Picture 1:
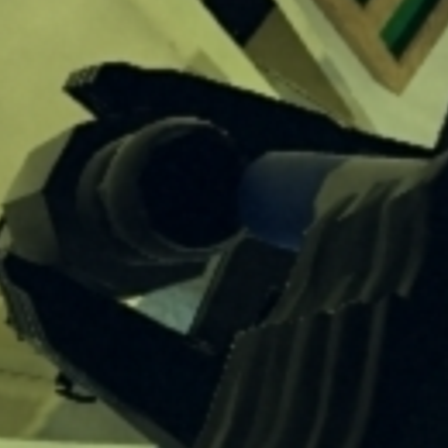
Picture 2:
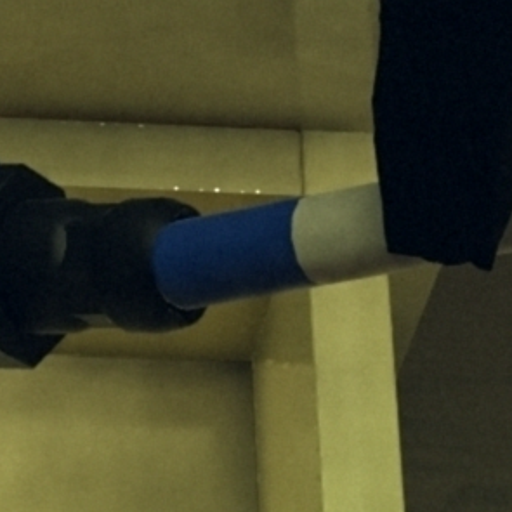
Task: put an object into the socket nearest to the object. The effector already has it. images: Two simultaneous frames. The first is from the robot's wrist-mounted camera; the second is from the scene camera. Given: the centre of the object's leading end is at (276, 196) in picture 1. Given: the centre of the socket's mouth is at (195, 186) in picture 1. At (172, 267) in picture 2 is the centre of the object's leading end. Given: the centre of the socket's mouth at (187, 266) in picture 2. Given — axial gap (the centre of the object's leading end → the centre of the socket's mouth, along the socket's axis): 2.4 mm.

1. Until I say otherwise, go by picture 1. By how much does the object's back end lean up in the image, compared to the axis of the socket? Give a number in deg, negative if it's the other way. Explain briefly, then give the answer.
Leading end at (276, 196)
10 mm back along its center line: (324, 205)
If it were straight, that would be at (320, 186)
The difference has a component of 18.9 px down in the image
At about 11.51 px/mm, that's 18.9 / 11.51 = 1.6 mm
Its back end leans asin(1.6 / 10) = 9° that way, so its leading end points up in the image
So: -9
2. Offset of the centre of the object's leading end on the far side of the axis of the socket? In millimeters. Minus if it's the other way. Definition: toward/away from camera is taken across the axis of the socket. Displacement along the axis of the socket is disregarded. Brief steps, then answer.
Picture 1: leading end at (276, 196), socket at (195, 186)
Picture 2: leading end at (172, 267), socket at (187, 266)
Let g be the gap along the axis, d the offset away from picture 1's camera, and s the offset downward in picture 1
s ≈ 2.8 mm
In picture 1 it looks 7.0 mm out along the axis: 0.32 g + 0.95 d - 0.04 s = 7.0
In picture 2 it looks -1.5 mm out along the axis: 0.87 g - 0.45 d - 0.19 s = -1.5
Solving: g = 2.4 mm, d = 6.7 mm
So: 6.7
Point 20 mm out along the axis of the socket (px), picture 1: (275, 163)
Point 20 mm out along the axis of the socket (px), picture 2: (362, 265)
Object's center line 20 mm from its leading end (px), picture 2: (342, 235)
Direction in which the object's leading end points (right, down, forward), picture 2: [-0.82, 0.14, 0.55]
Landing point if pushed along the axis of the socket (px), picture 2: (151, 267)
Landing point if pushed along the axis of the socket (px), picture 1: (266, 198)
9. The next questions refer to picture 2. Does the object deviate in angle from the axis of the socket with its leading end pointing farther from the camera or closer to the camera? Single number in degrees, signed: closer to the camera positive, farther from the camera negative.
-4
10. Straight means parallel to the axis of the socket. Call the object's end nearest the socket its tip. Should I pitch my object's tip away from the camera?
No.
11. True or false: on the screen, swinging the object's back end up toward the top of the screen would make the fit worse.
True
